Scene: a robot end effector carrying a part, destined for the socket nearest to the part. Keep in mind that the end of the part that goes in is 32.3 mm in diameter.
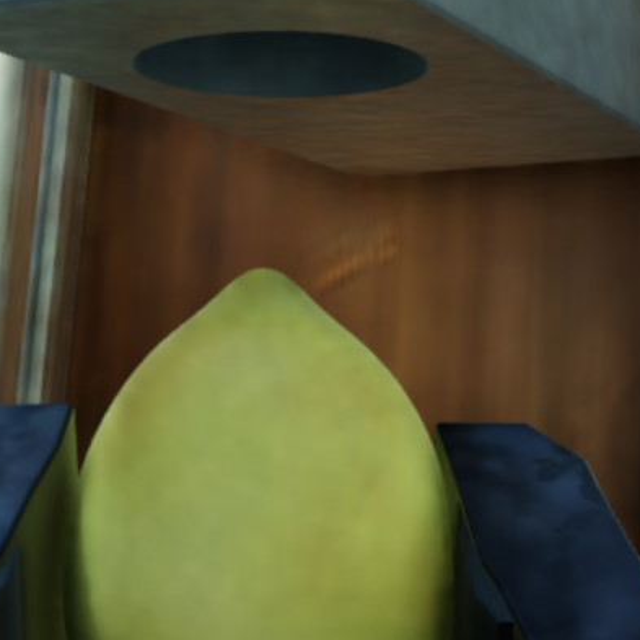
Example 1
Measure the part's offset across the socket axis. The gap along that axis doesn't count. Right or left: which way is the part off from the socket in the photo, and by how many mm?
Left, 2 mm
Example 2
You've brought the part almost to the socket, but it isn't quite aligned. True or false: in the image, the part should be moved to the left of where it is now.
False
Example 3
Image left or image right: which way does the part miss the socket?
Image left
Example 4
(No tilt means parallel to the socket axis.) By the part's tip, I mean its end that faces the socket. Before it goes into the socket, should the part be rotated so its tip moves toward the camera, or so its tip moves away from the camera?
It should be rotated so its tip moves toward the camera.
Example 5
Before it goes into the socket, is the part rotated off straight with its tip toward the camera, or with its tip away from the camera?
It's rotated with its tip away from the camera.
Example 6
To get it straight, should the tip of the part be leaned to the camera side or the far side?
Lean it 12° to the camera side.
